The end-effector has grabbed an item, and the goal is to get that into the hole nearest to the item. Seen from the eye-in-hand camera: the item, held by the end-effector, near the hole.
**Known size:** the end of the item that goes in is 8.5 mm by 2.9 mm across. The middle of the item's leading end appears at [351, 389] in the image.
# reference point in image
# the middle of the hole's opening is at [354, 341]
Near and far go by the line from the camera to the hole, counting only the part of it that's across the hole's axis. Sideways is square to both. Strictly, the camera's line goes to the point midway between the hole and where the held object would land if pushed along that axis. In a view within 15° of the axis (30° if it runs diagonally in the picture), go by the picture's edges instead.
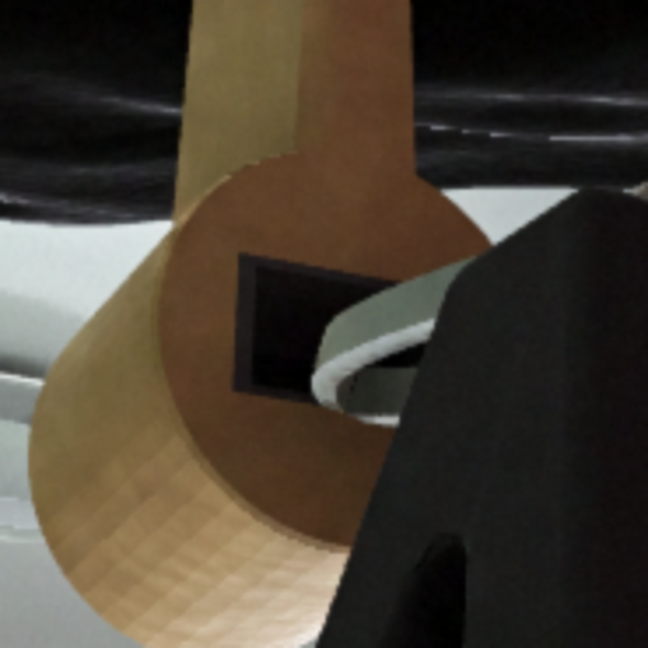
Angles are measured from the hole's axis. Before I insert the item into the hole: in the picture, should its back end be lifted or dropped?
Lifted
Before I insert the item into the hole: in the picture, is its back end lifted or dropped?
Dropped
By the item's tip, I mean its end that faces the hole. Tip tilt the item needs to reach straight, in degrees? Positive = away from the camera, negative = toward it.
-8°
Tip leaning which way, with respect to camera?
Away from the camera.
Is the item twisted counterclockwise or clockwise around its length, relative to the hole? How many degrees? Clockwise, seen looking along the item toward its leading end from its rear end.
Clockwise, 12°
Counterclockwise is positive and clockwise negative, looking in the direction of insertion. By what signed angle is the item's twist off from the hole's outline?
-12°
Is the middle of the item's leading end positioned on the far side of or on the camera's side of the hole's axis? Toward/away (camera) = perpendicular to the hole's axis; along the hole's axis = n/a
Camera's side
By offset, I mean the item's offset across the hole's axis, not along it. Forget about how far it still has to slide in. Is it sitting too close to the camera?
Yes
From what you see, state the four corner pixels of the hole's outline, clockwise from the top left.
[256, 265], [451, 301], [452, 416], [251, 383]
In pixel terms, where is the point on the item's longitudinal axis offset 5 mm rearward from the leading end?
[386, 373]
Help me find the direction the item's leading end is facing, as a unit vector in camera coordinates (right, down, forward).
[-0.45, 0.39, 0.80]
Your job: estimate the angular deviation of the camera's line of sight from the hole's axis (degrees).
33°
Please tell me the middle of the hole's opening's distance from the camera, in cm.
16.1 cm
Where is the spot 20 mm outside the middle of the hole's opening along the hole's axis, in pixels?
[502, 207]
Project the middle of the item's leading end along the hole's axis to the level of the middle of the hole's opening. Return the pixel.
[311, 424]
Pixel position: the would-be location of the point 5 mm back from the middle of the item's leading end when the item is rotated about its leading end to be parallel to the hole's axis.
[388, 357]
